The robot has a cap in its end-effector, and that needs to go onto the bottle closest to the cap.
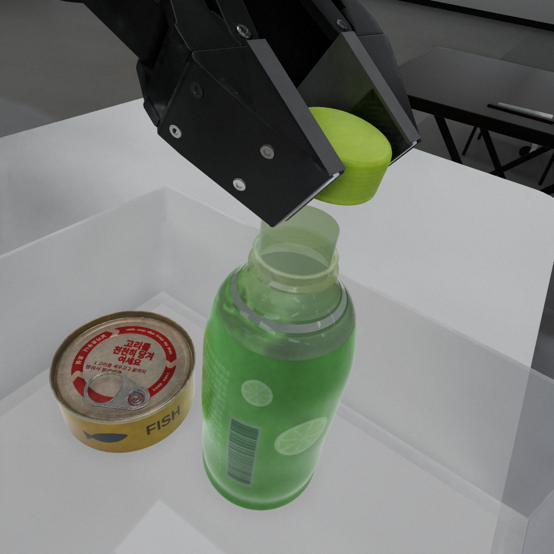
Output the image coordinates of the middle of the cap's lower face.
(327, 171)
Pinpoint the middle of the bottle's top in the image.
(300, 224)
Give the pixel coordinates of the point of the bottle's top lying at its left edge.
(261, 217)
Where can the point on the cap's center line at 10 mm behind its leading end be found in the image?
(339, 140)
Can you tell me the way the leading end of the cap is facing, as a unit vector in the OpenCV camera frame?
[-0.24, 0.66, 0.71]
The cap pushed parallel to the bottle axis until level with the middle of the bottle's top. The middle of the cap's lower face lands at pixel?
(314, 233)
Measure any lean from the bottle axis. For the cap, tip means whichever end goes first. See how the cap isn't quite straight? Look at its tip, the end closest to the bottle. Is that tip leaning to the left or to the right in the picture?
Left
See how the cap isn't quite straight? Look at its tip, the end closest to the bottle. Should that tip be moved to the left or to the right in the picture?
Right
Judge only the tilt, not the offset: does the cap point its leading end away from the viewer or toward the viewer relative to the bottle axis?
Away
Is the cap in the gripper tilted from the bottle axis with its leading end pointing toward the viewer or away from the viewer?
Away
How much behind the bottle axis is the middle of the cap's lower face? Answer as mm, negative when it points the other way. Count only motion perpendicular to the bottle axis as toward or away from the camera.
-3
